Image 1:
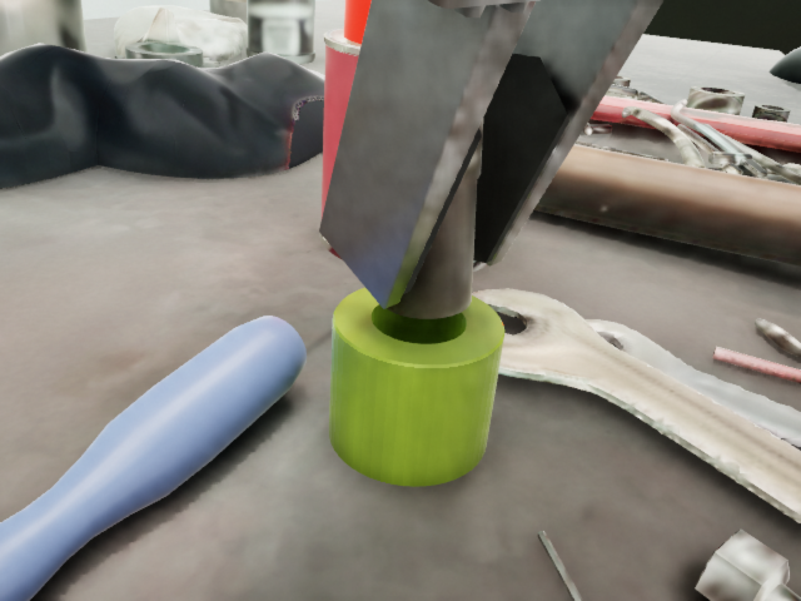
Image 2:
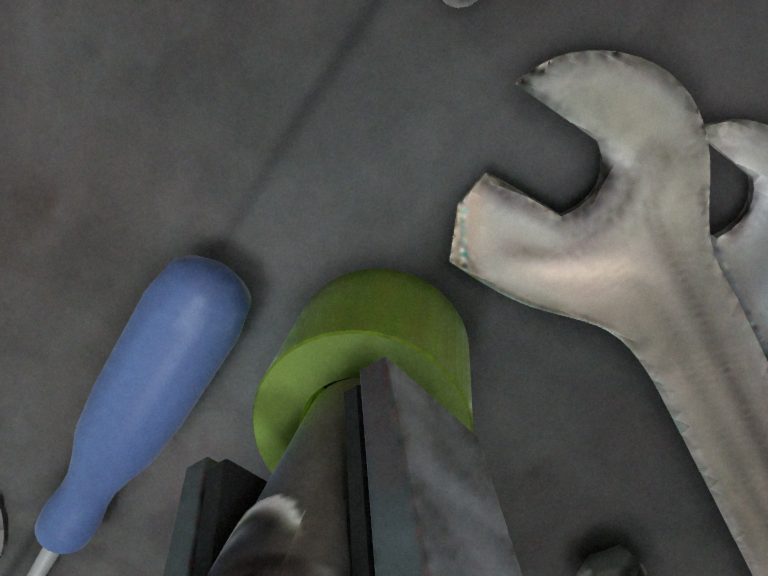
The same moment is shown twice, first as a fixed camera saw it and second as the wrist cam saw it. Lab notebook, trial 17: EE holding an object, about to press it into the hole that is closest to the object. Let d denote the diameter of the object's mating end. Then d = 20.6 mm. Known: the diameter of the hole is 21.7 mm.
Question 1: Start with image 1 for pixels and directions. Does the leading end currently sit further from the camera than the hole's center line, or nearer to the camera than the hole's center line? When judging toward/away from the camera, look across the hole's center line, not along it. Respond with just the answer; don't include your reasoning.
further
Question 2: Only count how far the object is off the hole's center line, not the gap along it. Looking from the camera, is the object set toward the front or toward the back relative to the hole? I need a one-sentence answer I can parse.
It is set toward the back.
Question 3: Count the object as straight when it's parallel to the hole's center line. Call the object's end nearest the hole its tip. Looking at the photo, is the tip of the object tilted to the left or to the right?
To the right.
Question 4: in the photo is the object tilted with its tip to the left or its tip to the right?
right
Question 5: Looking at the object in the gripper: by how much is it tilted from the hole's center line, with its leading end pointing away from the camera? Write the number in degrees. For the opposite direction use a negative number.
-0.8
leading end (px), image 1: (426, 298)
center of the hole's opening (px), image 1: (419, 318)
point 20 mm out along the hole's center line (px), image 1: (427, 236)
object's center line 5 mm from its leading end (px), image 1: (426, 277)
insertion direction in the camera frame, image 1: [-0.07, 0.88, 0.46]
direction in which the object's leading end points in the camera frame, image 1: [0.00, 0.90, 0.44]
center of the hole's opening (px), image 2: (360, 433)
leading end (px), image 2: (366, 433)
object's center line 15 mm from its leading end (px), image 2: (344, 490)
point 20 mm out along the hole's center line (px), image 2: (340, 514)
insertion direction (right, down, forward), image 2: [0.11, -0.35, 0.93]
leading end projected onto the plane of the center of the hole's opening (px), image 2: (369, 420)
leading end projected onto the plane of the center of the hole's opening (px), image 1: (424, 313)
